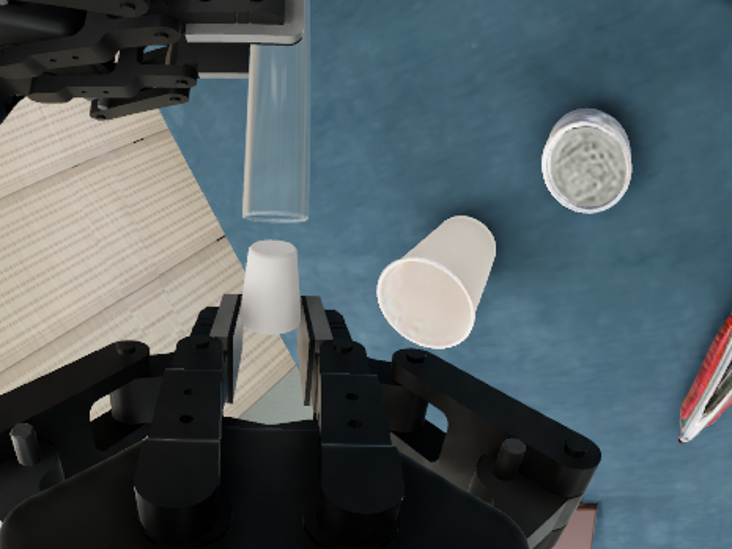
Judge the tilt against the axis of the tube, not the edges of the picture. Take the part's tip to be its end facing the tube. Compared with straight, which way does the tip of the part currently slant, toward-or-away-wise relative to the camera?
Toward the camera
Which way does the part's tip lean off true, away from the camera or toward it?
Toward
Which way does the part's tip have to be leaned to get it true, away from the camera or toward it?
Away
